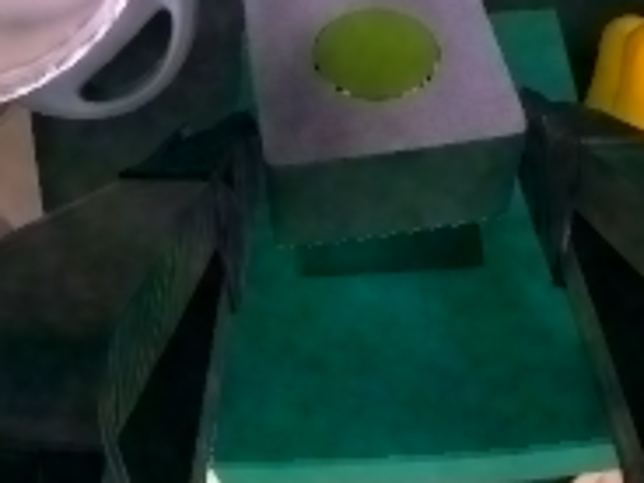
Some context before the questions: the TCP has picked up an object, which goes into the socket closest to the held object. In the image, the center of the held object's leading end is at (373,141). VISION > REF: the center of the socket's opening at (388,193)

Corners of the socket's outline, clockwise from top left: (298,127), (471,115), (491,266), (294,278)
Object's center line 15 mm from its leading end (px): (375,80)
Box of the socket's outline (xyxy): [294, 115, 491, 278]
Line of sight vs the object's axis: 38 deg
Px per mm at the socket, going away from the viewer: 4.0
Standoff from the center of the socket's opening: 35 mm
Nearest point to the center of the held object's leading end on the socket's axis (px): (379,74)
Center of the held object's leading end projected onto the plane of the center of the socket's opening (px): (383,255)
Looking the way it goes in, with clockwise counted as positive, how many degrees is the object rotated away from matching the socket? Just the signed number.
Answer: -8
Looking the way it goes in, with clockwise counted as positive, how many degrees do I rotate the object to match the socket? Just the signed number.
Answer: +8
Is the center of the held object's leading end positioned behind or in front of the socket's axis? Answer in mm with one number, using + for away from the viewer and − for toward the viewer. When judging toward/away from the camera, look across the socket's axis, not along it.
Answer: -15
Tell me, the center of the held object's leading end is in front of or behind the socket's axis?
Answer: In front
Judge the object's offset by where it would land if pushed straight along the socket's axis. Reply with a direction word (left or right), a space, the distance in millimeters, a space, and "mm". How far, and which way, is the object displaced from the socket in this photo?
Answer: left 2 mm
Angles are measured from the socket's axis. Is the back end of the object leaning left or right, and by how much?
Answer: Right, 4°
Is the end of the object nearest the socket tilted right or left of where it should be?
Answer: left
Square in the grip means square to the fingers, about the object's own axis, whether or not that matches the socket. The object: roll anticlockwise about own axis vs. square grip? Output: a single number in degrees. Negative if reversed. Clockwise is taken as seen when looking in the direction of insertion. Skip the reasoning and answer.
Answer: 7
